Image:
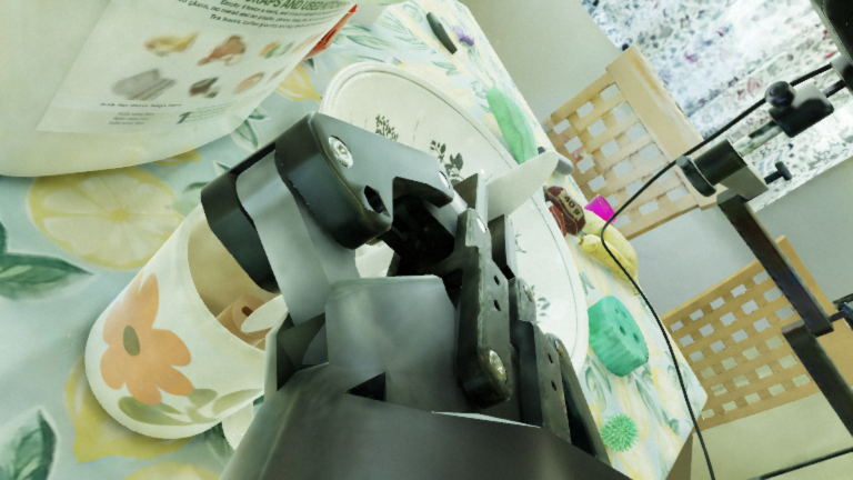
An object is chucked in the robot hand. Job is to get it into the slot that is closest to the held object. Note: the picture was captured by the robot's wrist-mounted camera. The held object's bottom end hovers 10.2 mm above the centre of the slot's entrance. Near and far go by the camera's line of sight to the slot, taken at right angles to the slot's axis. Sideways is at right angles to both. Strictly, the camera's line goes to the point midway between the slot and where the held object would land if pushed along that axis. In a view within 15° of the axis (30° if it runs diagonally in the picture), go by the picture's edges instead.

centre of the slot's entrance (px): (253, 316)
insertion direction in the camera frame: [-0.69, 0.51, 0.51]
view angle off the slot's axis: 40 degrees
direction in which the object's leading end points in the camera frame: [-0.81, 0.42, 0.41]
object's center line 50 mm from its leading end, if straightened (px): (305, 276)
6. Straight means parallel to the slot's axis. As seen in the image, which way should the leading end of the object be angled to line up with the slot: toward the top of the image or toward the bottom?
bottom
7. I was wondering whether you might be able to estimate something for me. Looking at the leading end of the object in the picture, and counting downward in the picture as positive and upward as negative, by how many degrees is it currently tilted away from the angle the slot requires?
-9°
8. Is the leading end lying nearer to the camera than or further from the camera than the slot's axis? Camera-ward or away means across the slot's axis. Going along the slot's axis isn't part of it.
nearer
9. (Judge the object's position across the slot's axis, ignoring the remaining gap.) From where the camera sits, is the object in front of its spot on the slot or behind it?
in front
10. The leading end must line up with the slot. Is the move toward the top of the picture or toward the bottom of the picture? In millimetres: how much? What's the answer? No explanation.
up, 1 mm
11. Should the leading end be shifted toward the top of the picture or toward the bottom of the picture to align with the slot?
up
